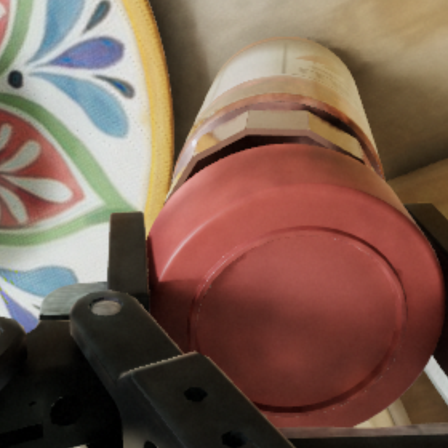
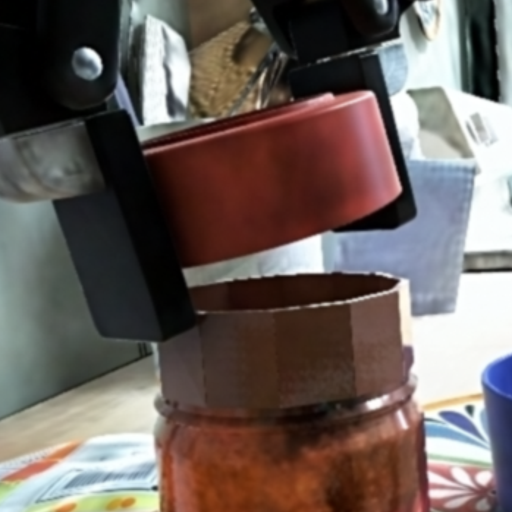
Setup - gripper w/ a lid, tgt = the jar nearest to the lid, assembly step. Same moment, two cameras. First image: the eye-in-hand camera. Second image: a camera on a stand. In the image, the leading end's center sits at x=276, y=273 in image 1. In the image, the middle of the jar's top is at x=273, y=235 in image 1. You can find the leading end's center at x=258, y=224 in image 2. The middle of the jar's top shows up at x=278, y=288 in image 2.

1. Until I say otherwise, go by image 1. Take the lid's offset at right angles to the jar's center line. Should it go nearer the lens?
Yes
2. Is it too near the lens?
No
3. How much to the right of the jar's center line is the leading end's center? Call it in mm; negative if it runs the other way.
+0.9
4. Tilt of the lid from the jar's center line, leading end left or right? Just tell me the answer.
left
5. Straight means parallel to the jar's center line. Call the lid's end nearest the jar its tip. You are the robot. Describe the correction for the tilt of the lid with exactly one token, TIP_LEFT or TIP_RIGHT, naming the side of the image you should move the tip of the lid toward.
TIP_RIGHT
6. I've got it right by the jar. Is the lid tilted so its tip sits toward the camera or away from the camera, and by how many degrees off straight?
Tip toward the camera, 2.9°
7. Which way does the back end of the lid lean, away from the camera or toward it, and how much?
Away from the camera, 2.9 degrees.
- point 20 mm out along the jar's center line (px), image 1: x=272, y=275
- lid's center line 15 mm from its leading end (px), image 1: x=292, y=311
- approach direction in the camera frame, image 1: [0.20, -0.35, 0.92]
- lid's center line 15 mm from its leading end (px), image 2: x=237, y=149
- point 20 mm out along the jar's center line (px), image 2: x=270, y=185
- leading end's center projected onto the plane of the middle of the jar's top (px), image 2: x=264, y=288
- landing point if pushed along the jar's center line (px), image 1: x=277, y=249
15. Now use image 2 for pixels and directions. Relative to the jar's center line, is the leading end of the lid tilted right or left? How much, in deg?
10.3 degrees right
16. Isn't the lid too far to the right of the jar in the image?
No
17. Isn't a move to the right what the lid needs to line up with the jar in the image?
Yes
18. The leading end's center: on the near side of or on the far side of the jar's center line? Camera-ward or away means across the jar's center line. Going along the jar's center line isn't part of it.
far side
